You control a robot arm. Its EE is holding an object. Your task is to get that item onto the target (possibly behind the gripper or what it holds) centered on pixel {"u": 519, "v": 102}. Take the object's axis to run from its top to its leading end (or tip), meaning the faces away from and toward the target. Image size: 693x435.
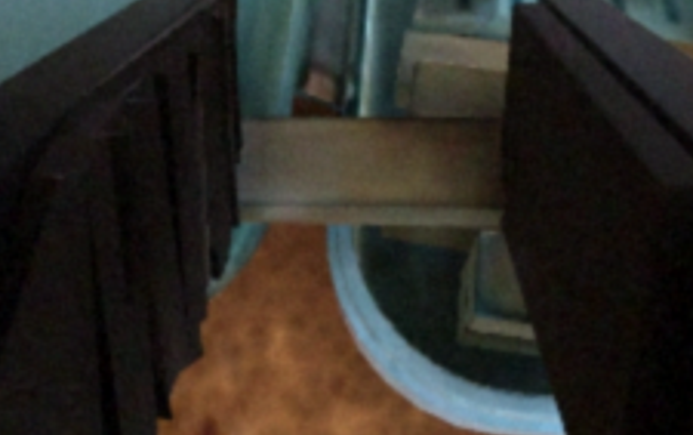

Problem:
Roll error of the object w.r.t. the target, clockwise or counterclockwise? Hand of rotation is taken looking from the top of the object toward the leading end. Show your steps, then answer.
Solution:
Across its leading end, its midline runs from (243, 178) to (497, 181)
Matched to the target, that would run from (246, 160) to (497, 200)
So it's rolled about 9° counterclockwise
Answer: Counterclockwise
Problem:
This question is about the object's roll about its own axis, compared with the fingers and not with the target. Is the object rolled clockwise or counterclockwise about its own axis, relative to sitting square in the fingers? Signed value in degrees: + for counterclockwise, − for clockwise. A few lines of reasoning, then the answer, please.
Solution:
Across its leading end, its midline runs from (243, 178) to (497, 181)
Square in the fingers, that would run from (243, 176) to (497, 183)
So it's rolled about 1° counterclockwise
Answer: +1
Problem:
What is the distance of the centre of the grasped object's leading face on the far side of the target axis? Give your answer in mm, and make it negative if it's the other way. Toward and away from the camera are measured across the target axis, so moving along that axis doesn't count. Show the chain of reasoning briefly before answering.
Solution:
Leading end at (369, 180), target at (519, 102)
Gap along the axis ≈ 7.3 mm
Pushed straight on, it lands at (369, 200)
Its miss has a component of 130.0 px toward the camera
Scale that way ≈ 6.24 px/mm
Offset = 130.0 / 6.24 = 20.8 mm
Answer: -20.8
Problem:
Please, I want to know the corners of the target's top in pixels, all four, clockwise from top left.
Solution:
(413, 55), (632, 84), (635, 154), (403, 121)
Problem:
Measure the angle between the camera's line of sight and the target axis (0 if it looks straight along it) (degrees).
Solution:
31°
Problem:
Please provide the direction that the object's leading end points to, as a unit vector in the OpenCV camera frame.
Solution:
[0.03, 0.51, 0.86]
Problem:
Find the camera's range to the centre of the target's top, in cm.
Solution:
10.7 cm
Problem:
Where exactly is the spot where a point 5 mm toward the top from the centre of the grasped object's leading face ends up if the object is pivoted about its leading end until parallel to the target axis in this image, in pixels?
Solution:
(369, 164)
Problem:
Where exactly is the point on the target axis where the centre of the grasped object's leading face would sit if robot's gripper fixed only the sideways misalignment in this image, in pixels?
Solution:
(529, 77)
